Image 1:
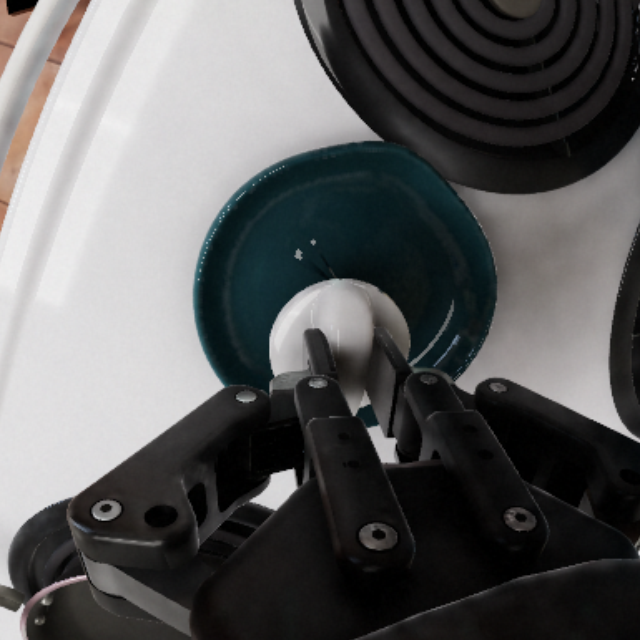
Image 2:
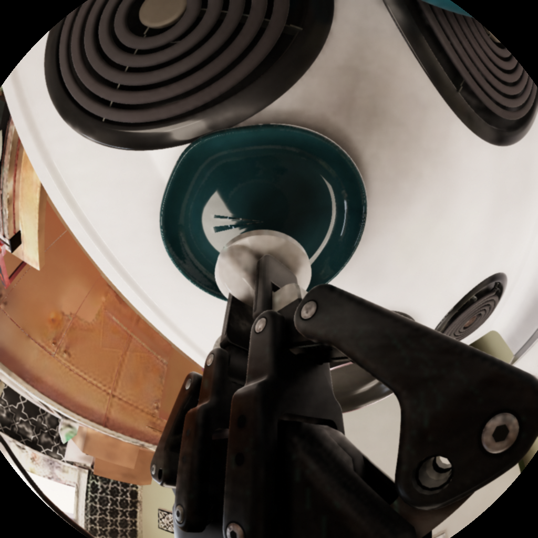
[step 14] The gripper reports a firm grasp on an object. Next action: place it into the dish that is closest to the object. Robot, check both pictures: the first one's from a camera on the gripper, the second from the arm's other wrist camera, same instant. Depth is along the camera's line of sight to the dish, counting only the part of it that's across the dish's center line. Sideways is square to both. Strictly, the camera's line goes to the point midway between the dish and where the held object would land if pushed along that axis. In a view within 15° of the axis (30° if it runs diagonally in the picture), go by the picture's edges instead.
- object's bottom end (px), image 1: (338,345)
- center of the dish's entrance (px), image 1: (356,306)
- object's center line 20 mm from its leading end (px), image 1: (349,371)
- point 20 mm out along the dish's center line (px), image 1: (368,328)
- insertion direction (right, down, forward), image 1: [-0.03, -0.44, 0.90]
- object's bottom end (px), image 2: (263,271)
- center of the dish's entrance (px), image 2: (265,232)
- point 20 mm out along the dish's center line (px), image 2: (268,251)
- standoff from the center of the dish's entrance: 2.12 cm
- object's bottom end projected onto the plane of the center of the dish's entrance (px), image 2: (261,250)
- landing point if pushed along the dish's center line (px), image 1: (328,321)

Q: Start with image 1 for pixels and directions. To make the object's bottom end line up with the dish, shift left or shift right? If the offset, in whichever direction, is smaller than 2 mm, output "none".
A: right

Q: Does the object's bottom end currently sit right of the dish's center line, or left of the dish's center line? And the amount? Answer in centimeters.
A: left, 1.25 cm
